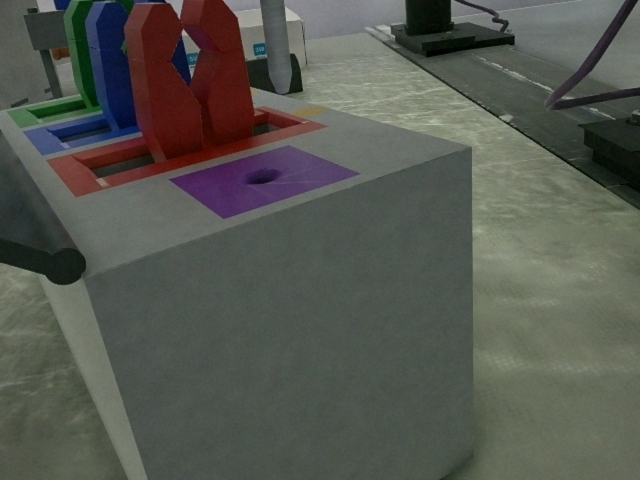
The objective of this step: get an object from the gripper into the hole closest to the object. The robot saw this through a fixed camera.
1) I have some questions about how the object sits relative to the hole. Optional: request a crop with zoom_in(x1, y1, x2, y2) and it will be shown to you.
zoom_in(120, 0, 420, 300)
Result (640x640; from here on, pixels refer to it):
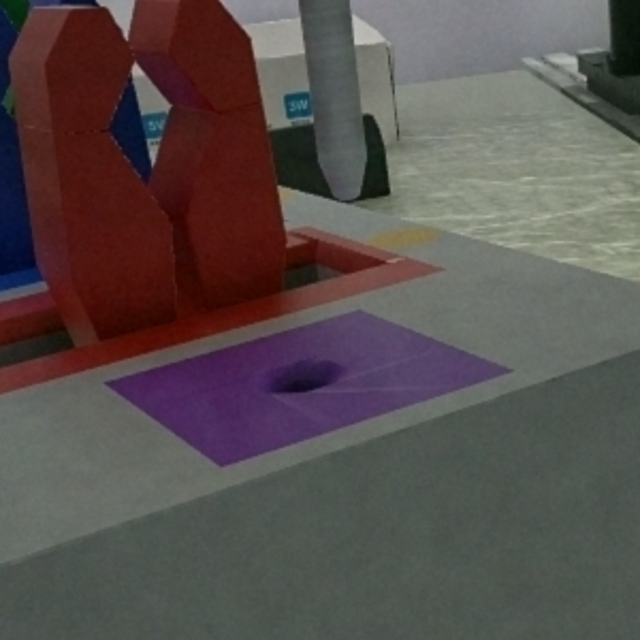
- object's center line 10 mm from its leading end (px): (335,99)
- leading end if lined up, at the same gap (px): (273,209)
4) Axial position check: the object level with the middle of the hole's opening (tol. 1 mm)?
no
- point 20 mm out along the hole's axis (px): (270,195)
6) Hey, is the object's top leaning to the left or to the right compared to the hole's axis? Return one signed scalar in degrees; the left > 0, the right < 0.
-1
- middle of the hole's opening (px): (300,377)
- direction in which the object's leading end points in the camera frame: [0.09, 0.87, 0.48]
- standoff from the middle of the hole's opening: 18.6 mm
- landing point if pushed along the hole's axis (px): (370,365)
